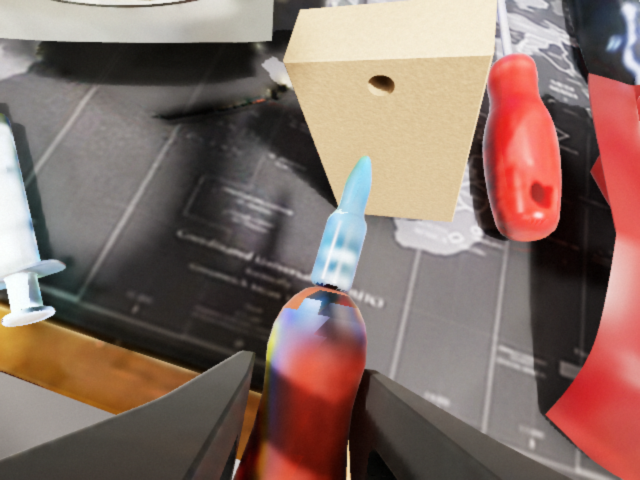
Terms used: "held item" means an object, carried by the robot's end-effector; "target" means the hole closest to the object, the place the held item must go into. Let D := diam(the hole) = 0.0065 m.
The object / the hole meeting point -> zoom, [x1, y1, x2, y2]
[230, 30, 500, 300]
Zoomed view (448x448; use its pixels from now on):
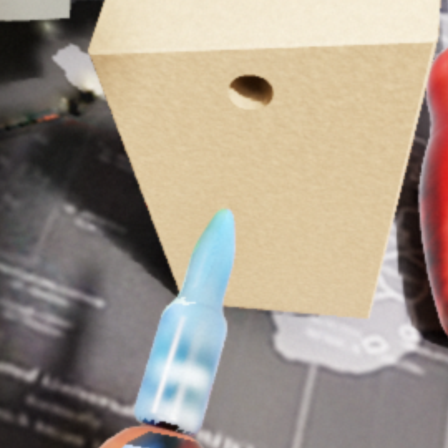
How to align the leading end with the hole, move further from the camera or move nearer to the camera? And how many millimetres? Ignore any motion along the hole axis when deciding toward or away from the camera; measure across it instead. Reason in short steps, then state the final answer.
Leading end at (225,210), hole at (250,92)
Gap along the axis ≈ 20.3 mm
Pushed straight in, it lands at (249,91)
Its miss has a component of 1.5 px nearer to the camera
Scale that way ≈ 5.5 px/mm
Offset = 1.5 / 5.5 = 0.3 mm
=> Further, 0.3 mm
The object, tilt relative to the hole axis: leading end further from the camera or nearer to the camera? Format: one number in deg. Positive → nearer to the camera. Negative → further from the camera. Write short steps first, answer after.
If it were straight, the object would be seen about 55° from end-on
It's seen about 65° from end-on
Its back end leans 65 - 55 = 10° further from the camera, so its leading end points nearer to the camera
=> 10
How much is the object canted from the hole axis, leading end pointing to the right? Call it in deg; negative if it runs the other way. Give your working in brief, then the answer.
Leading end at (225,210)
20 mm back along its center line: (192,358)
If it were straight, that would be at (196,351)
The difference has a component of 3.0 px to the left
At about 8.32 px/mm, that's 3.0 / 8.32 = 0.4 mm
Its back end leans asin(0.4 / 20) = 1° that way, so its leading end points to the right
=> 1
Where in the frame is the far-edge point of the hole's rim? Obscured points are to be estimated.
(246,109)
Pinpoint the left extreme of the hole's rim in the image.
(227,89)
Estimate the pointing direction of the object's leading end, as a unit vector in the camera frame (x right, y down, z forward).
[0.23, -0.96, 0.19]
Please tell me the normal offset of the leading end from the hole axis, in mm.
0.3 mm
